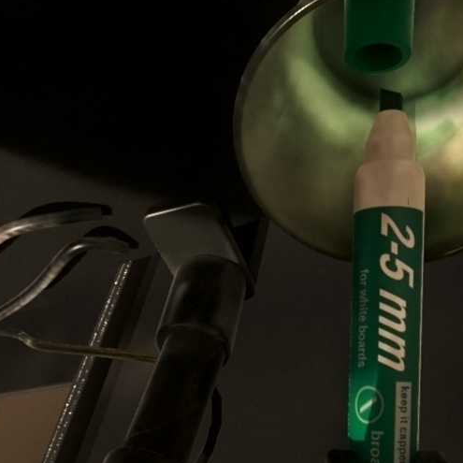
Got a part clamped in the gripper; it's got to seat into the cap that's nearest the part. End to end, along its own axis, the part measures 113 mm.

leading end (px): (389, 88)
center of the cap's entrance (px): (377, 57)
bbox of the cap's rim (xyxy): [352, 43, 403, 70]
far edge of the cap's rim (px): (377, 70)
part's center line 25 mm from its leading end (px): (386, 191)
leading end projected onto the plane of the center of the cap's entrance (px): (389, 54)

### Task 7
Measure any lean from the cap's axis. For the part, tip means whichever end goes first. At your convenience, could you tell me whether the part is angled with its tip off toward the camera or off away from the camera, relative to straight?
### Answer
Toward

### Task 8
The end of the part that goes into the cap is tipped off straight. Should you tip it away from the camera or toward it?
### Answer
away

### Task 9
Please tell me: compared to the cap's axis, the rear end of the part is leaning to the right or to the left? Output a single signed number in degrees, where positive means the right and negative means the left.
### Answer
-1

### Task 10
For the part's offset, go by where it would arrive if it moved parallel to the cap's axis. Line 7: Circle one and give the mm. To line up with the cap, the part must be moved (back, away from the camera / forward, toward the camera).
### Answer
Back, away from the camera, 1.1 mm

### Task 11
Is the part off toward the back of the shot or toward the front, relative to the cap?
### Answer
Toward the front
